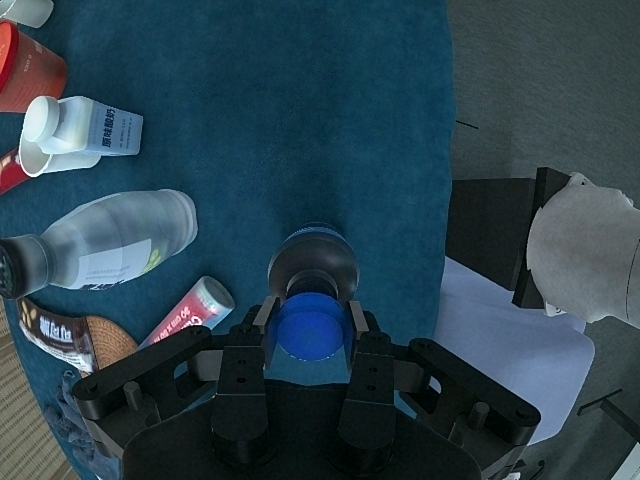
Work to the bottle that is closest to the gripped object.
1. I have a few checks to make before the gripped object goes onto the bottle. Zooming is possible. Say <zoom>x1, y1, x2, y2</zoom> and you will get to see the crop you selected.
<zoom>260, 240, 380, 360</zoom>
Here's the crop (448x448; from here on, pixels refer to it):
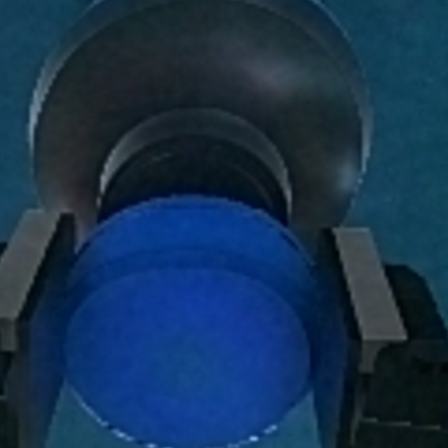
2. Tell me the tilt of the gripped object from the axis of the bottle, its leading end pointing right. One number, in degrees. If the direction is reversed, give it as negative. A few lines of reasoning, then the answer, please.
Leading end at (192, 298)
10 mm back along its center line: (190, 339)
If it were straight, that would be at (191, 331)
The difference has a component of 0.3 px left
At about 7.78 px/mm, that's 0.3 / 7.78 = 0.0 mm
Its tail end leans asin(0.0 / 10) = 0° that way
Answer: 0
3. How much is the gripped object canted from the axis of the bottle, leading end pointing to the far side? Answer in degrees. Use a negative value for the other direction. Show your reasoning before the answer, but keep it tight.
If it were straight, the gripped object would be seen about 25° from end-on
It's seen about 32° from end-on
Its tail end leans 32 - 25 = 7° to the far side, so its leading end points to the near side
Answer: -7
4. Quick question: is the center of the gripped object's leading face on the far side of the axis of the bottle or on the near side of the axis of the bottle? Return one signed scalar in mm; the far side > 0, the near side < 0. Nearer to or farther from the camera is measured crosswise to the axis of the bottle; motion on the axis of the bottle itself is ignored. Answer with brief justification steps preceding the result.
Leading end at (192, 298), bottle at (193, 231)
Gap along the axis ≈ 7.9 mm
Pushed straight on, it lands at (192, 276)
Its miss has a component of 44.1 px to the far side
Scale that way ≈ 6.44 px/mm
Offset = 44.1 / 6.44 = 6.8 mm
Answer: 6.8
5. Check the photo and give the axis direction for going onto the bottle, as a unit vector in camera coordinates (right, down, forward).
[-0.01, -0.17, 0.99]
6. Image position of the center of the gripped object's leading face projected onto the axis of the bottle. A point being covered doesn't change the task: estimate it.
(192, 253)
